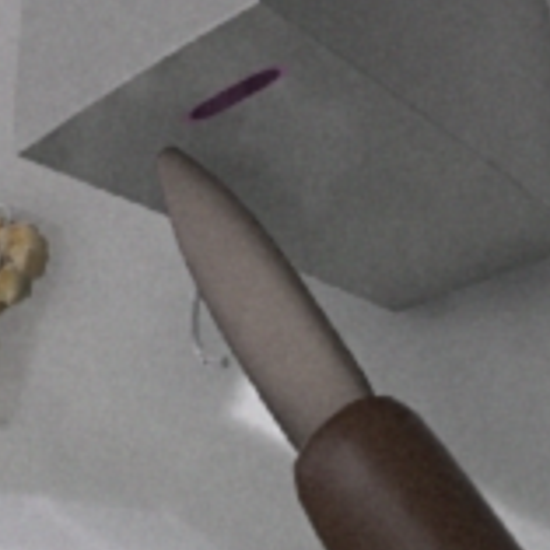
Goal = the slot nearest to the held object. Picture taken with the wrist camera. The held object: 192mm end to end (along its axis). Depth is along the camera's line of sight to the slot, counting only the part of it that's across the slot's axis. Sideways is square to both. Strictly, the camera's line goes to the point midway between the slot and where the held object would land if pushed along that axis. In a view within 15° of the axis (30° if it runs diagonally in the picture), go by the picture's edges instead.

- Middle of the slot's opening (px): (233, 95)
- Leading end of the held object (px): (162, 151)
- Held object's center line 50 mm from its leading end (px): (376, 485)
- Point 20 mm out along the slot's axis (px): (242, 242)
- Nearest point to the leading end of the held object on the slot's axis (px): (235, 125)
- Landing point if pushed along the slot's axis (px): (161, 121)

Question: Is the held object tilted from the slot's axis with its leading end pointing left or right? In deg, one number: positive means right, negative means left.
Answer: -24

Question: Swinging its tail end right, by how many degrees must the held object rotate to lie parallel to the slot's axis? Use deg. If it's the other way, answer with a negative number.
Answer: -24

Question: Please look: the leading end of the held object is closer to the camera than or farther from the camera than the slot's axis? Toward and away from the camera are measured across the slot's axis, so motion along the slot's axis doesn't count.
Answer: Farther

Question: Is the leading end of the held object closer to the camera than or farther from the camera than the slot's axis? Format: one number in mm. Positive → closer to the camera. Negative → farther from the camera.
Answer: -5
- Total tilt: 25°
